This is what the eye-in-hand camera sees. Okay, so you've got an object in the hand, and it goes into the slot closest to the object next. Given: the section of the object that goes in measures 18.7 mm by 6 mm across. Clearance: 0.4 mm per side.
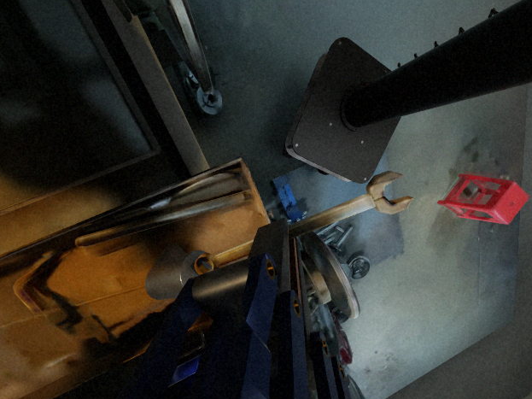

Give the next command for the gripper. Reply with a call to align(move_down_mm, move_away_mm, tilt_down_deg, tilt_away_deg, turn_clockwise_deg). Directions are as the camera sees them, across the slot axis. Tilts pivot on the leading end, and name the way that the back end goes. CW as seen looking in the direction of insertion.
align(2.0, 6.2, 7, -9, -9)
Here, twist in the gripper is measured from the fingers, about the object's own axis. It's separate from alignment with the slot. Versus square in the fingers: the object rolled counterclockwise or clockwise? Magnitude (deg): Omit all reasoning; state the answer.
clockwise, 10°
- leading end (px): (198, 268)
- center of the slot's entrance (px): (199, 271)
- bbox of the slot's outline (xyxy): [190, 260, 208, 282]
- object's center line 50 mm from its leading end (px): (248, 248)
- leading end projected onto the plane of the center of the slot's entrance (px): (193, 270)
